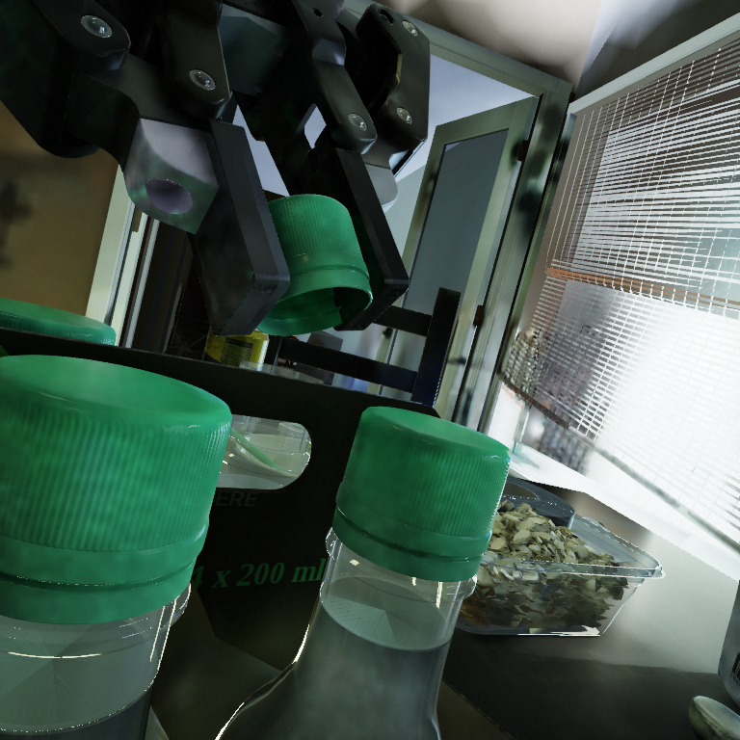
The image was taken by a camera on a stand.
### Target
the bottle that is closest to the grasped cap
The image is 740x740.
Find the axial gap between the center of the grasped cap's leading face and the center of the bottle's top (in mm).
15.5 mm
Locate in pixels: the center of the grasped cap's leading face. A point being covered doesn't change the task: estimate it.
(314, 313)
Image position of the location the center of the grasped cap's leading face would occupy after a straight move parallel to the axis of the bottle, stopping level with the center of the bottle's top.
(295, 384)
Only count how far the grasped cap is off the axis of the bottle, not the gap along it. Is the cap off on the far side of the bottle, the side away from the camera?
No
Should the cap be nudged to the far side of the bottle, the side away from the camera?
Yes
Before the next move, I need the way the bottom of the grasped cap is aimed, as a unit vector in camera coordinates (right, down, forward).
[0.26, 0.94, -0.23]
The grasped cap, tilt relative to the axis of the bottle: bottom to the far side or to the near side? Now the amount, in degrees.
near side, 24°
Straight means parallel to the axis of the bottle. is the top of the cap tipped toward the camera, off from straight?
no
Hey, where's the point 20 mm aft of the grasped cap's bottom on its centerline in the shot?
(292, 228)
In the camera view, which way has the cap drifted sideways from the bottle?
To the right
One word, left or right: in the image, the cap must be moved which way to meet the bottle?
left
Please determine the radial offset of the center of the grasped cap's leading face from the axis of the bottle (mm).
14.5 mm
